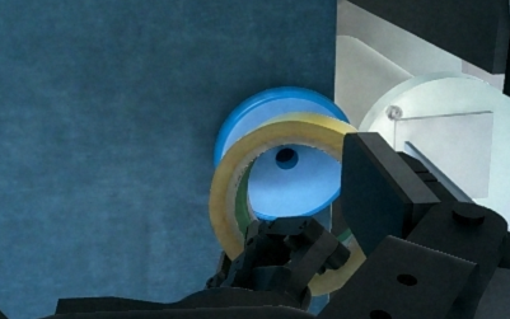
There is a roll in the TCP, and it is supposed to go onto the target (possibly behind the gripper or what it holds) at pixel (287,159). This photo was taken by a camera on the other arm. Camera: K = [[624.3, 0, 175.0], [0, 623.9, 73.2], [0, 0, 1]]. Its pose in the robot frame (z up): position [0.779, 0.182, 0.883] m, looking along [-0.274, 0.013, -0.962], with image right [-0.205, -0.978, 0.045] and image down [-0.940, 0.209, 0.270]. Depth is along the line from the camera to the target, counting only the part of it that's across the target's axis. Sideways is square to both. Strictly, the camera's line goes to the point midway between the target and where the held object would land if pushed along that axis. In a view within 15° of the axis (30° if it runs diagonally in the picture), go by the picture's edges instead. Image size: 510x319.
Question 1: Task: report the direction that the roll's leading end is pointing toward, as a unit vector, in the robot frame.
[-0.29, -0.29, -0.91]

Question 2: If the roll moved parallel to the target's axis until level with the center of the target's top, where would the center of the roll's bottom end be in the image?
x=286, y=159

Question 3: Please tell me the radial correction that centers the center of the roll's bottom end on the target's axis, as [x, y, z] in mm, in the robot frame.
[0.3, -0.3, 0.0]

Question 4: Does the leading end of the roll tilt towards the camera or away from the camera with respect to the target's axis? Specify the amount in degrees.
Away, 21.9 deg

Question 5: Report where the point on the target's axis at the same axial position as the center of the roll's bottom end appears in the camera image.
x=303, y=189

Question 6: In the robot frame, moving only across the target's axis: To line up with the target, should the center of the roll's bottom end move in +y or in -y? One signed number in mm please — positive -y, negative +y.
0.3

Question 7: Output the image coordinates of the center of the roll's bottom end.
x=303, y=190

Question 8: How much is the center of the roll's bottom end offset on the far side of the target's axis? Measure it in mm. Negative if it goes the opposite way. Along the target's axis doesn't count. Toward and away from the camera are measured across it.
0.2

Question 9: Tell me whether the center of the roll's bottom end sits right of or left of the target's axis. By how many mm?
Left, 0.4 mm

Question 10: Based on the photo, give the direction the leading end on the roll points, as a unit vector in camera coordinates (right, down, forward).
[0.30, -0.03, 0.95]

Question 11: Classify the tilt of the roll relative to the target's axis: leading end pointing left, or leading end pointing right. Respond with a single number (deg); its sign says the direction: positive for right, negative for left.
11.0

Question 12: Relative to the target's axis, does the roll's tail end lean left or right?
Left

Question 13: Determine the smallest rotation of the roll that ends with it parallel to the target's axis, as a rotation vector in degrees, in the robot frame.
[17, -17, 0]

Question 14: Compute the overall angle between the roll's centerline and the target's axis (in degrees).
24.4 deg
